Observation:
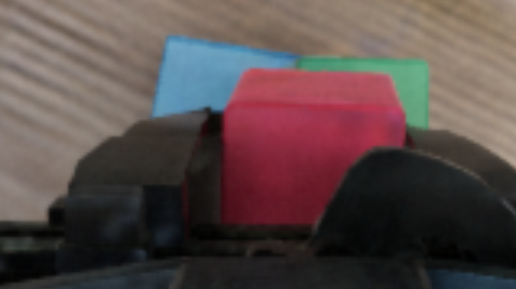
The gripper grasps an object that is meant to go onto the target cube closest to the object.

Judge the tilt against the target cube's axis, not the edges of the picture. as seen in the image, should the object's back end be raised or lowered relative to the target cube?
it should be raised.
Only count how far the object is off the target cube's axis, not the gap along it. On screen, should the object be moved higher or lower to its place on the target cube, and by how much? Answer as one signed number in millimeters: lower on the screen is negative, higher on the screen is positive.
+3.6 mm
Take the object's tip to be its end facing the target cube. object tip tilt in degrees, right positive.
9
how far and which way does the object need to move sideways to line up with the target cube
12.2 mm right
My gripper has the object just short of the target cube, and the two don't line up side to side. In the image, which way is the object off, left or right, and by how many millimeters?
Left, 12.2 mm
